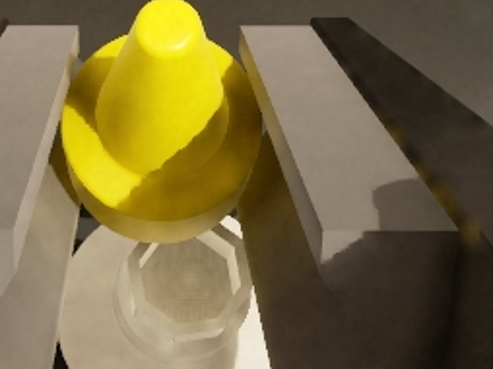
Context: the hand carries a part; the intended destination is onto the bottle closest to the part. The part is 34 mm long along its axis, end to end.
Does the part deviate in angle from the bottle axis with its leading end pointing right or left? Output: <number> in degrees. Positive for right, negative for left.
+1
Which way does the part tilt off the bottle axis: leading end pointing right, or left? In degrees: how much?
right, 1 degree
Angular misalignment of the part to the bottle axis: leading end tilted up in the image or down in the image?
down
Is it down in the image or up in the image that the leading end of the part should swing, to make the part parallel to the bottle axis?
up
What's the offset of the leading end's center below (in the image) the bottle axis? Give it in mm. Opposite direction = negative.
-10
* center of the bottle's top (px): (189, 272)
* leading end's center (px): (159, 156)
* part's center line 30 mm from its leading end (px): (166, 45)
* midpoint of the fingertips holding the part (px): (158, 117)
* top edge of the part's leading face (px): (159, 68)
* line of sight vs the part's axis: 18 degrees
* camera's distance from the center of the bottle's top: 13.2 cm
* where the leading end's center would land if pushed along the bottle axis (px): (154, 188)
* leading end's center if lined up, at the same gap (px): (199, 250)
